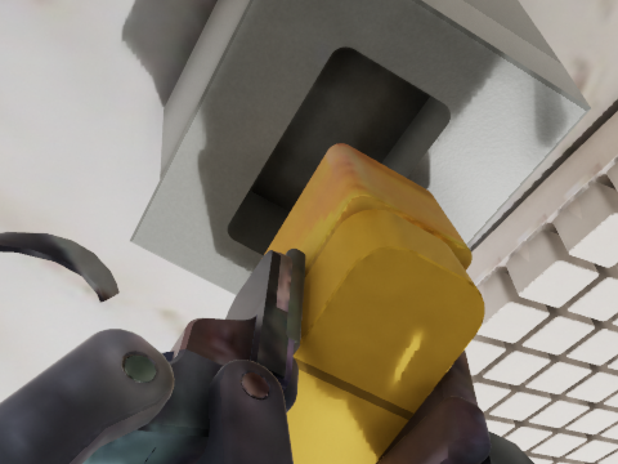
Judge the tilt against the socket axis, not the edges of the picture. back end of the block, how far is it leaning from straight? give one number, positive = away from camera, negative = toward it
-11°
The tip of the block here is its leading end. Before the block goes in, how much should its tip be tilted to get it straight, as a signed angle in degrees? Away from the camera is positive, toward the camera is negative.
-11°
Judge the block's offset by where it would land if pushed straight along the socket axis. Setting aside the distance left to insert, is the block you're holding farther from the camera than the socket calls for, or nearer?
Farther
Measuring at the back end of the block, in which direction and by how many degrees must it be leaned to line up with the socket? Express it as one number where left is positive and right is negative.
+9°
